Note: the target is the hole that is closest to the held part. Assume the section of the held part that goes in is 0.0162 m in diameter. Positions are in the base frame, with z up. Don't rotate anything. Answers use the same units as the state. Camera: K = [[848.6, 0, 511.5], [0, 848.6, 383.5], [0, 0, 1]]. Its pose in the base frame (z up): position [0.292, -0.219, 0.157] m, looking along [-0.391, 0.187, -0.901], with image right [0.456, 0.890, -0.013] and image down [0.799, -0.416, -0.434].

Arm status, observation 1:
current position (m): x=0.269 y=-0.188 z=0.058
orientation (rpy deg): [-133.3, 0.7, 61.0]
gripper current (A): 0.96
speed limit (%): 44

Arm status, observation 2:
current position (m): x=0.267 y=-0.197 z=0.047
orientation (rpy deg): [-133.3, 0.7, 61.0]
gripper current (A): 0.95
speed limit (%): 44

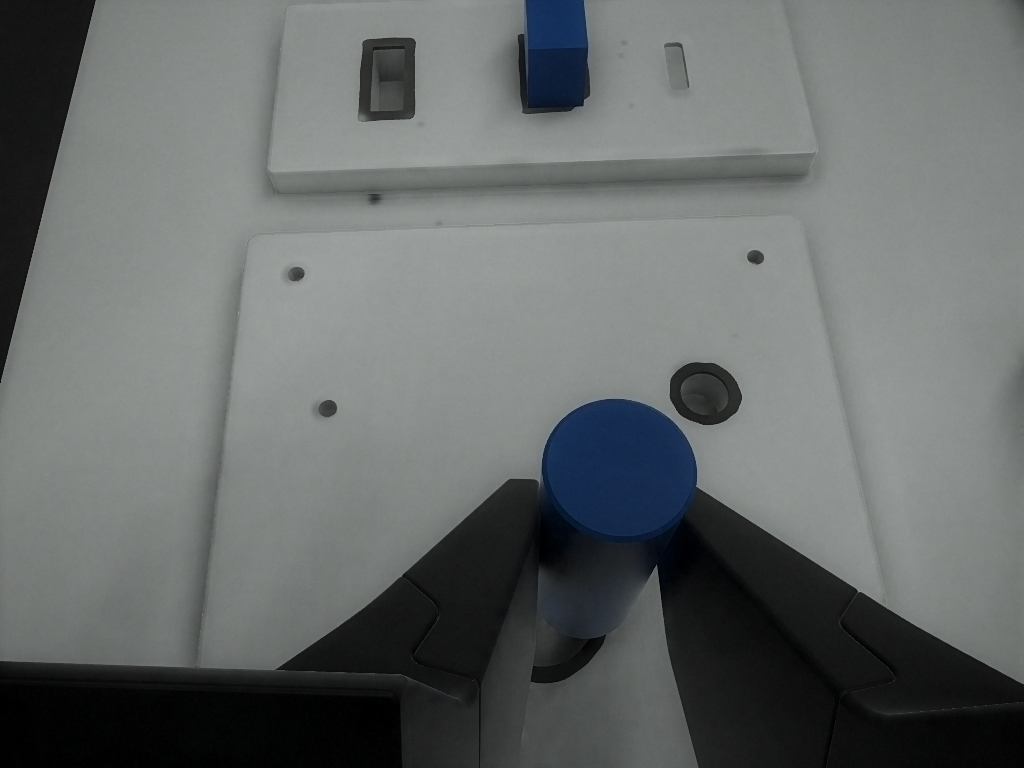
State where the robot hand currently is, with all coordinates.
x=0.267 y=-0.197 z=0.047
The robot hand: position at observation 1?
x=0.269 y=-0.188 z=0.058
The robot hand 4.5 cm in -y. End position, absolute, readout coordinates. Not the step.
x=0.267 y=-0.242 z=0.047
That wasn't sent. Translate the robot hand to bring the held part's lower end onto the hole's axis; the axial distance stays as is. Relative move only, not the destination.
x=-0.001 y=-0.007 z=0.000
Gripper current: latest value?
0.95 A
